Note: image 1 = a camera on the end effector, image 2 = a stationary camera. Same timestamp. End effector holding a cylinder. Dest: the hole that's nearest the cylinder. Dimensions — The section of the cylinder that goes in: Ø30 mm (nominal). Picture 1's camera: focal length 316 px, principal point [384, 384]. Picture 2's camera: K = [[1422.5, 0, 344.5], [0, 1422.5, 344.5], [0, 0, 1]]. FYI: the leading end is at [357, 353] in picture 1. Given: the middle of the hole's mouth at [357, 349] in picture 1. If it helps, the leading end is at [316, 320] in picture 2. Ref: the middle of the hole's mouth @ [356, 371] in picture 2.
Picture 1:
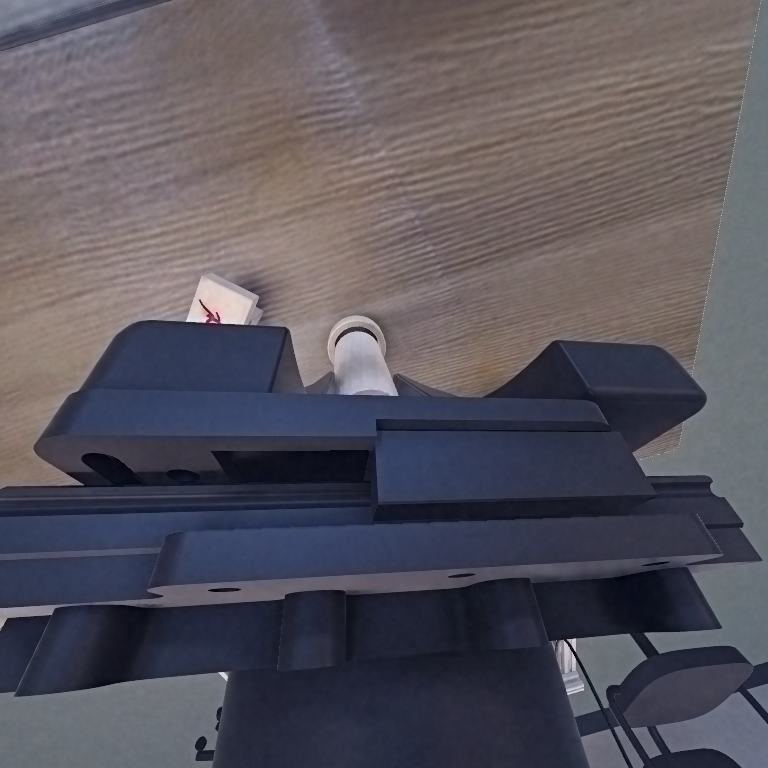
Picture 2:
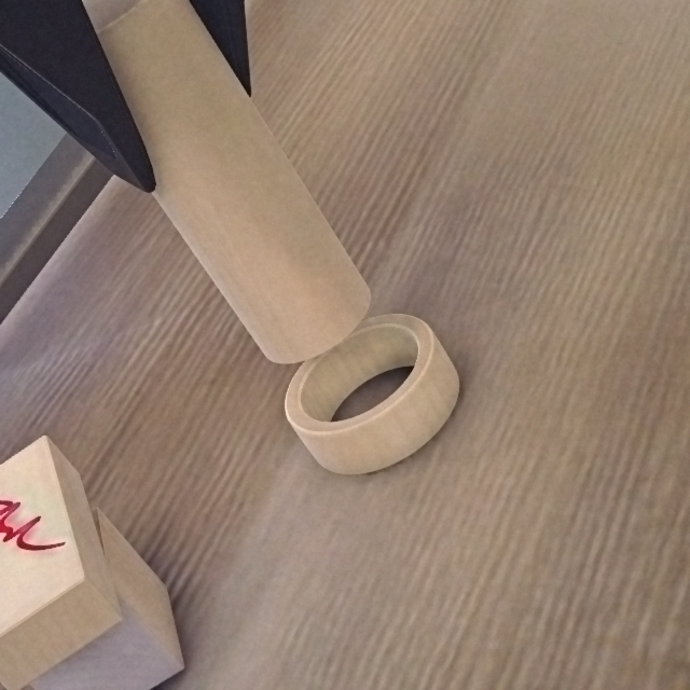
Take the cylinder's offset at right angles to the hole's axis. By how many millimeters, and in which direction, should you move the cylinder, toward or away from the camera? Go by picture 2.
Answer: 2.1 mm toward the camera
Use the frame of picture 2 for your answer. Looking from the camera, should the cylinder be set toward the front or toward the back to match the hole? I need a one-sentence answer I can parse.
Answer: It should be set toward the front.
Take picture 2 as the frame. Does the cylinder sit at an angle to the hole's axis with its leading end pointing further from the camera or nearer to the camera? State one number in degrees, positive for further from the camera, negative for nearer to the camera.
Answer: -1
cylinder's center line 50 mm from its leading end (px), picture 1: [362, 383]
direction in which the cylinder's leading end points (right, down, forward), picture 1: [-0.13, -0.40, 0.91]
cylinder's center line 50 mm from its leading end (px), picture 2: [208, 158]
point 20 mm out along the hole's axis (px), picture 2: [318, 312]
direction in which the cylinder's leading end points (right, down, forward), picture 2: [0.47, 0.72, 0.51]
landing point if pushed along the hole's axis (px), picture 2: [349, 370]
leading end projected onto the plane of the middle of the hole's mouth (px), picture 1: [356, 345]
